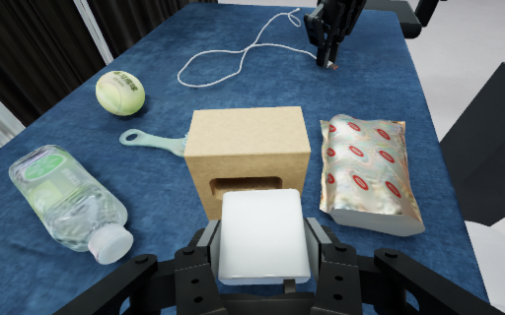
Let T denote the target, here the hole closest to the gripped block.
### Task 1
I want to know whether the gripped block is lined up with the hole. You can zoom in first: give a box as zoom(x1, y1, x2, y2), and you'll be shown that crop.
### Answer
zoom(130, 105, 340, 315)
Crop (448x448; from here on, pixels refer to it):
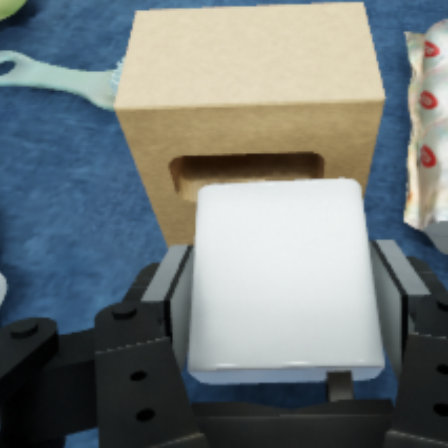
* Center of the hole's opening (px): [247, 178]
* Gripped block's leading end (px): [279, 198]
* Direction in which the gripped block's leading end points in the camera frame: [-0.02, -0.82, 0.57]
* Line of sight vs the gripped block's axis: 65°
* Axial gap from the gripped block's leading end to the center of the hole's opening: 9.3 mm
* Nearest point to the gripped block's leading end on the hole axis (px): [247, 202]
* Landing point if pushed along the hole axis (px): [278, 174]
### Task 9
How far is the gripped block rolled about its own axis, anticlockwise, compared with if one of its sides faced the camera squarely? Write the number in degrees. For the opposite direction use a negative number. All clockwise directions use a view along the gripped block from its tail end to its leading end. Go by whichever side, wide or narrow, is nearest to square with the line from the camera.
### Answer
1
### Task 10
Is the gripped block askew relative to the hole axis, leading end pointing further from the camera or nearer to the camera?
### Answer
Nearer
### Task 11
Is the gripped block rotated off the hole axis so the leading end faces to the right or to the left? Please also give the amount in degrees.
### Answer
0°
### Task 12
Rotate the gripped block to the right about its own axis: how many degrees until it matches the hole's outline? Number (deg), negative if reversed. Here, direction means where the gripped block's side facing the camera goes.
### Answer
2
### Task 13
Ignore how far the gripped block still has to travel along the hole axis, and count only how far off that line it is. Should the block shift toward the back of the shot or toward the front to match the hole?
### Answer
Toward the back
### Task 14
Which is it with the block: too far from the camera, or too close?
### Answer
Too close to the camera, 2.0 mm.
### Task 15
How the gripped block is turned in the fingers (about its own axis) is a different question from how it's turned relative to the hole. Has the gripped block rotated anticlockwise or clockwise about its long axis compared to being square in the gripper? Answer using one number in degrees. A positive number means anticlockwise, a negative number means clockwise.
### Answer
2
